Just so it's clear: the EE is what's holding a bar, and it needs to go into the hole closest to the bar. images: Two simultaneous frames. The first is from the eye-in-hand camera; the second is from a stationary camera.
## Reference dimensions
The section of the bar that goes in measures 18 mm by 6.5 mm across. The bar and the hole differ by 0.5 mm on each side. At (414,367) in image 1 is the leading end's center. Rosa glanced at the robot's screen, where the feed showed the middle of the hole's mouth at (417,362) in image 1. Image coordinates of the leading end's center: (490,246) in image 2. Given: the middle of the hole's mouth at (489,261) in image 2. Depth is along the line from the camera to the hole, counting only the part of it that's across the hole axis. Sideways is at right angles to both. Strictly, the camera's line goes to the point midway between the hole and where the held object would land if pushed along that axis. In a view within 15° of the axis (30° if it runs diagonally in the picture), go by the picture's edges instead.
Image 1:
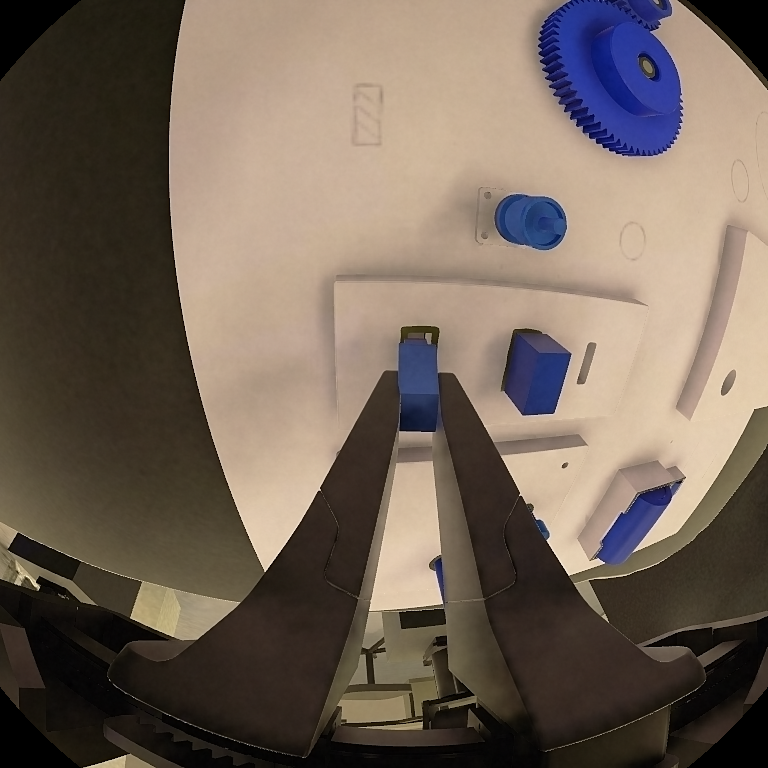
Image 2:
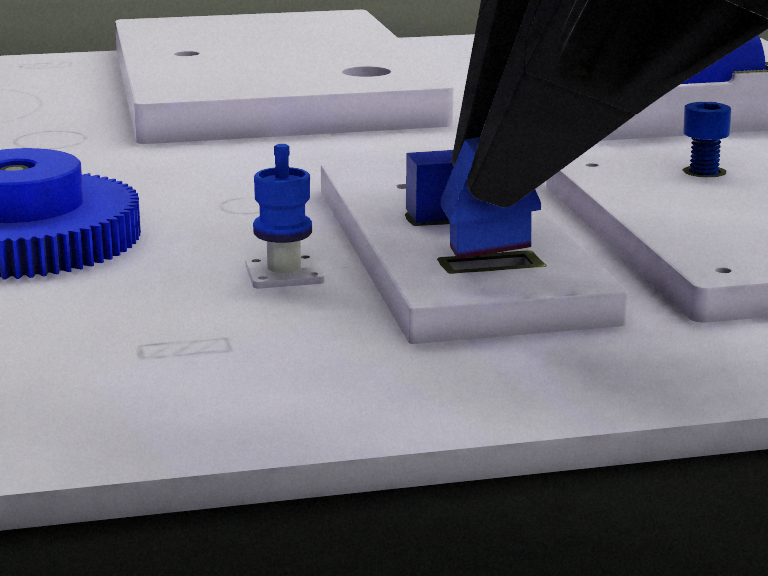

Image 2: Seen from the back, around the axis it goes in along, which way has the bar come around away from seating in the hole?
Counterclockwise
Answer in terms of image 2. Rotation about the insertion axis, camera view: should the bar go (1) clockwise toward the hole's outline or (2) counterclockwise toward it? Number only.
1
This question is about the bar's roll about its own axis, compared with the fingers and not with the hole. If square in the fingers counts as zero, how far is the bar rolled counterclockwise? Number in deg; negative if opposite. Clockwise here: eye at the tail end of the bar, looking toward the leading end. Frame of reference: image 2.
+1.6
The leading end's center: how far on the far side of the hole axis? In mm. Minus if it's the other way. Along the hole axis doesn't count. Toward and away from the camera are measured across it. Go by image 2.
-1.8
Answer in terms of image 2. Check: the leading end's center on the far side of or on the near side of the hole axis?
Near side
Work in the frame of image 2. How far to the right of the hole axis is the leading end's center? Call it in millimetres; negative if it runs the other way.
+0.1
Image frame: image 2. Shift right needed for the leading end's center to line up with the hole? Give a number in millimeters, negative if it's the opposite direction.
-0.1
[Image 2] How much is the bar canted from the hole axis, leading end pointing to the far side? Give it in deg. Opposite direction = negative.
+9.5
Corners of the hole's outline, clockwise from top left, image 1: (407,332), (432,332), (426,389), (403,390)
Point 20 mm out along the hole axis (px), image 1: (432,396)
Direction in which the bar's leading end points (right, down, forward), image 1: [0.05, -0.42, 0.90]
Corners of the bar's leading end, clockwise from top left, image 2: (449,246), (522,234), (531,247), (457,259)
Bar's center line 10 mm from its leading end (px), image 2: (490,208)
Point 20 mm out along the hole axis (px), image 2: (491,180)
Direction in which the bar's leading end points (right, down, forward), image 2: [0.04, 0.86, 0.50]
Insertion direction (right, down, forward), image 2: [0.00, 0.94, 0.35]
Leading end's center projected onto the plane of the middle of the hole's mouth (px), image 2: (490,264)
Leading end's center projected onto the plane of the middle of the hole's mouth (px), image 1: (412,361)
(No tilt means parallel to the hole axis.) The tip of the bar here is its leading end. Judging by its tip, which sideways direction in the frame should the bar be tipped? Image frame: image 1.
Left
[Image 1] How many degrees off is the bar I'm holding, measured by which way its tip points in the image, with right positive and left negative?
6.3°
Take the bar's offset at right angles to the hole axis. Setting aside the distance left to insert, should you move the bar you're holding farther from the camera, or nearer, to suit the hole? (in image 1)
Farther
